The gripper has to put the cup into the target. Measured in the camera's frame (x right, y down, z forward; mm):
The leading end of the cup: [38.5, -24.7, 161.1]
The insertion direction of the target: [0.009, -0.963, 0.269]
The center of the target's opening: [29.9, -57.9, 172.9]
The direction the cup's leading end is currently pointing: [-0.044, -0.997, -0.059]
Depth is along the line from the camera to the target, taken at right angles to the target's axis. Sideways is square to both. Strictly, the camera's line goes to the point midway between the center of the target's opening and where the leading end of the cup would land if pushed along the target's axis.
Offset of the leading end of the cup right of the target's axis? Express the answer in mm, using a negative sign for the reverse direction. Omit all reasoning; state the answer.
9.2
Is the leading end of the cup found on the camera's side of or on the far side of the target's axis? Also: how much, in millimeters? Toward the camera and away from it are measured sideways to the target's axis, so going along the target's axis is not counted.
0.5 mm to the camera's side
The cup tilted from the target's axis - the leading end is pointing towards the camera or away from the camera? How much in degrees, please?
19 deg towards
